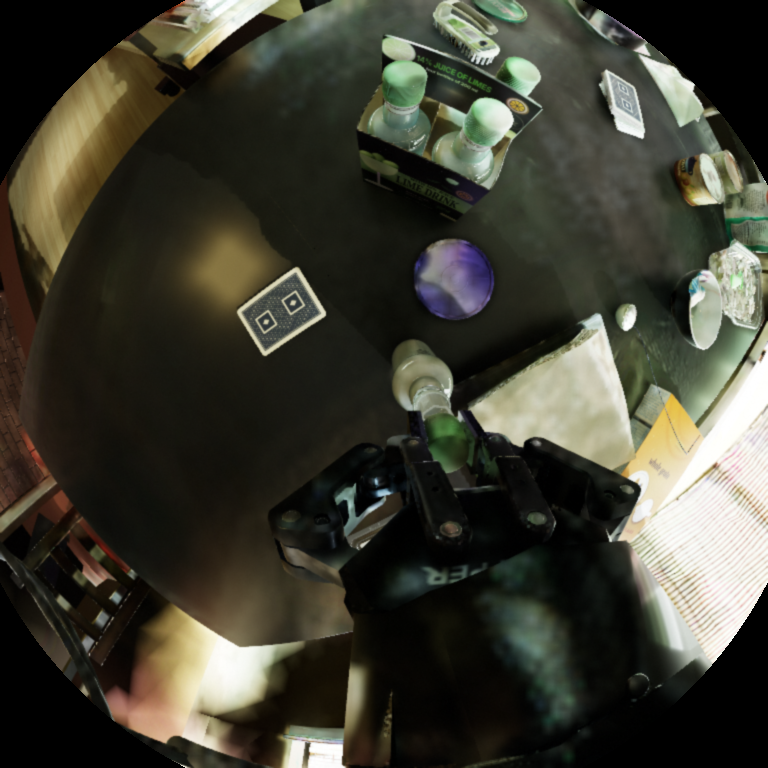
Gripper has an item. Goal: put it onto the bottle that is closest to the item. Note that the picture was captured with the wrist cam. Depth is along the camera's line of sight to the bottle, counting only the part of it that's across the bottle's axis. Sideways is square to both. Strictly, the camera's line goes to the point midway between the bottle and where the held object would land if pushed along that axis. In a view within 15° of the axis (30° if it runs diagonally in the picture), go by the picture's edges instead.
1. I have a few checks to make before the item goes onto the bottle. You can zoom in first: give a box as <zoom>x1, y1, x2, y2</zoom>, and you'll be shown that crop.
<zoom>410, 360, 510, 460</zoom>
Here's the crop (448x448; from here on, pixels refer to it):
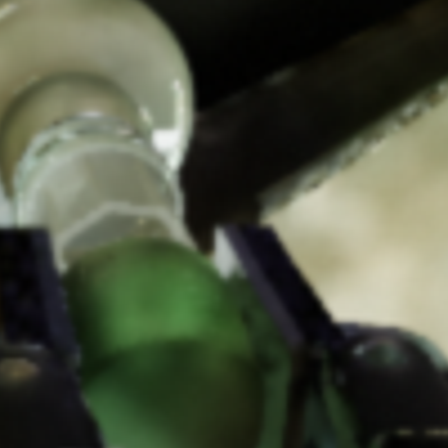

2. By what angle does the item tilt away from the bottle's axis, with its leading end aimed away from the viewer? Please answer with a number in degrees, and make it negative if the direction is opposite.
-5.2

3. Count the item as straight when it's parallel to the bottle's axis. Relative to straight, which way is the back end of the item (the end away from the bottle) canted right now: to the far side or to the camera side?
Far side

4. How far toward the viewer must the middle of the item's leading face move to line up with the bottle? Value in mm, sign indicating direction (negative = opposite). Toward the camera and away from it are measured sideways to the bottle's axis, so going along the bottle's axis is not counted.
4.7

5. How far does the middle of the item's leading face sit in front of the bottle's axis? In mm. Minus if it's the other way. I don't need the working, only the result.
-4.7
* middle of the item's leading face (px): (136, 320)
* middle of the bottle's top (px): (122, 273)
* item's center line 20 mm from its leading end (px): (161, 415)
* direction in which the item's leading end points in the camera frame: [0.02, -0.41, 0.91]
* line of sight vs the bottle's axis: 26.9 degrees
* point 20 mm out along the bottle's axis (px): (150, 345)
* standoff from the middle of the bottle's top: 4.6 mm
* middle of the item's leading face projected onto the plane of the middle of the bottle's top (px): (129, 304)
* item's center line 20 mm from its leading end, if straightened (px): (166, 399)
